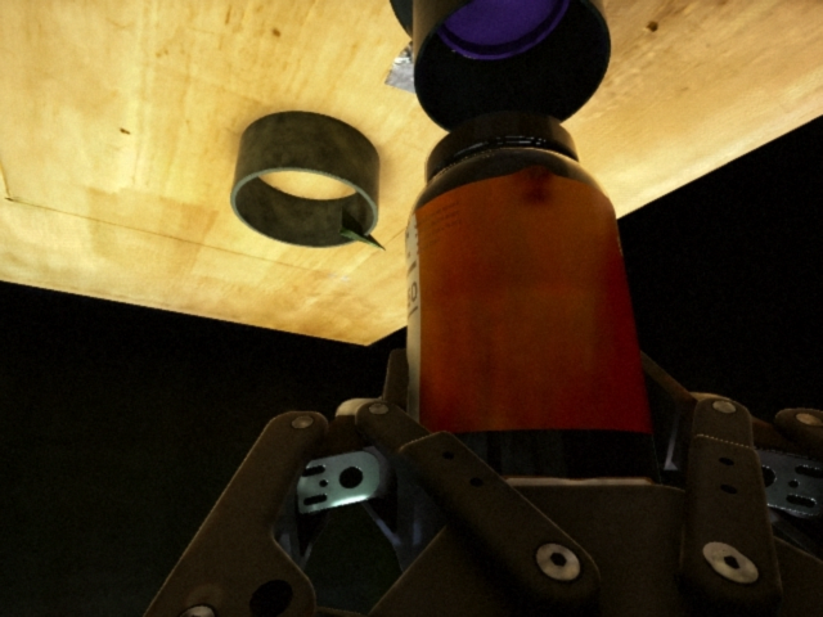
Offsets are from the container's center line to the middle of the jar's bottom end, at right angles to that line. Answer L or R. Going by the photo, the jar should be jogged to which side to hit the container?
R
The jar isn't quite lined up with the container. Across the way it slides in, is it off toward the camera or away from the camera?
toward
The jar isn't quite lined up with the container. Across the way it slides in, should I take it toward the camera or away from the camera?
away
